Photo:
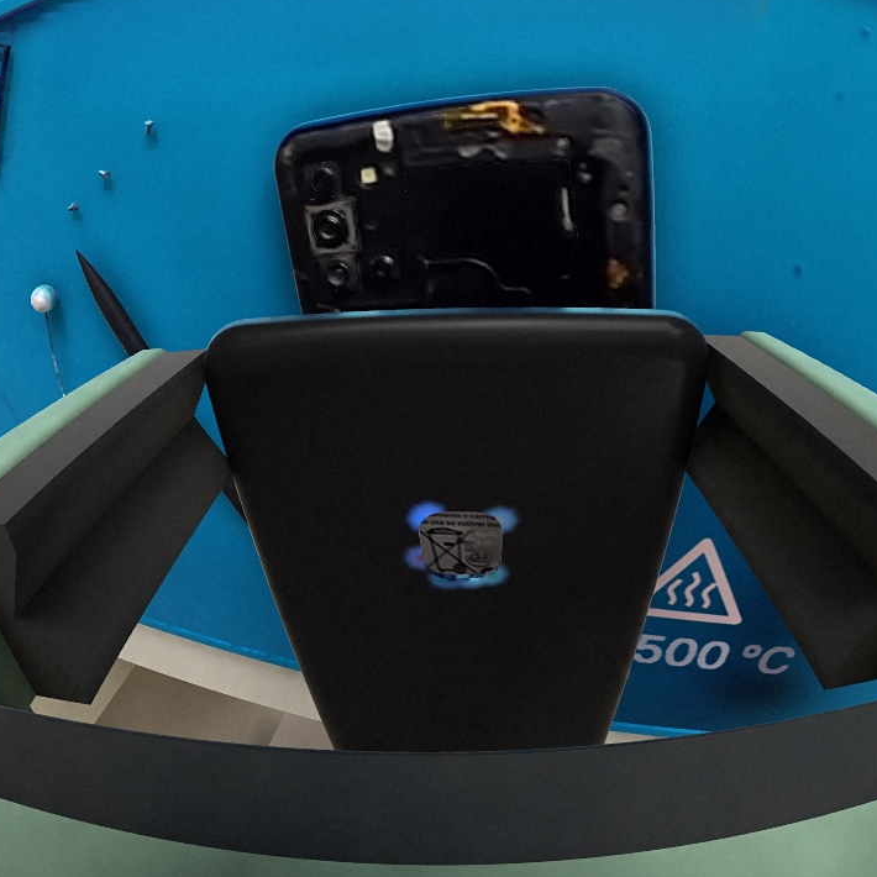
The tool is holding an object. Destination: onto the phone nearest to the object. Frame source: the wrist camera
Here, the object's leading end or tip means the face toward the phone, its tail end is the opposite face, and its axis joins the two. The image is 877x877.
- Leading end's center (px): (466, 667)
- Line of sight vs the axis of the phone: 34.8 degrees
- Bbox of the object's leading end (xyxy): [195, 307, 715, 801]
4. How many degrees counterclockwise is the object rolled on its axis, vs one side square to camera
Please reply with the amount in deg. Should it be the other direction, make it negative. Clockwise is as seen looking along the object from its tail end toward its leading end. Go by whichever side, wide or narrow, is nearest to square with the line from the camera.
1.2
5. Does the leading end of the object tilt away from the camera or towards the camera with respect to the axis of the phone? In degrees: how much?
1.4 degrees towards
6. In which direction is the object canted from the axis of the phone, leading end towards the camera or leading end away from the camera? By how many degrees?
1.4 degrees towards
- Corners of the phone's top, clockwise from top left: (270, 136), (635, 93), (617, 698), (396, 678)
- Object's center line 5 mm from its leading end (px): (466, 686)
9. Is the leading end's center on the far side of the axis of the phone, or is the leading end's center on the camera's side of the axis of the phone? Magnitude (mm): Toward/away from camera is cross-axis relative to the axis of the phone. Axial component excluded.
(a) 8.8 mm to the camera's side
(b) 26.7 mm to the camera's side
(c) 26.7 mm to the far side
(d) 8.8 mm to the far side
c
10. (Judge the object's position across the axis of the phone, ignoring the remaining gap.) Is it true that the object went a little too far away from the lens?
Yes
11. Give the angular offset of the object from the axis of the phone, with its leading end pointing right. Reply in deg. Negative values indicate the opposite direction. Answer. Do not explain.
-12.6
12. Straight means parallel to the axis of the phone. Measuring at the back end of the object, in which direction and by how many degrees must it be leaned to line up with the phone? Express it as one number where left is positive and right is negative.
+12.6°
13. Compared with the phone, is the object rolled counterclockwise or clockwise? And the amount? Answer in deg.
5.1 degrees clockwise
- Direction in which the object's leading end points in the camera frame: [0.01, -0.60, 0.80]
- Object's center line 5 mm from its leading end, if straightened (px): (461, 685)
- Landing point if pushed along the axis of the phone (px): (493, 568)
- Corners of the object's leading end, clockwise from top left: (195, 322), (715, 307), (585, 798), (359, 801)
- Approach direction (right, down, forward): [0.22, -0.53, 0.82]
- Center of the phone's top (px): (481, 475)
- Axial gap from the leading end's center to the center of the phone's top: 32.6 mm
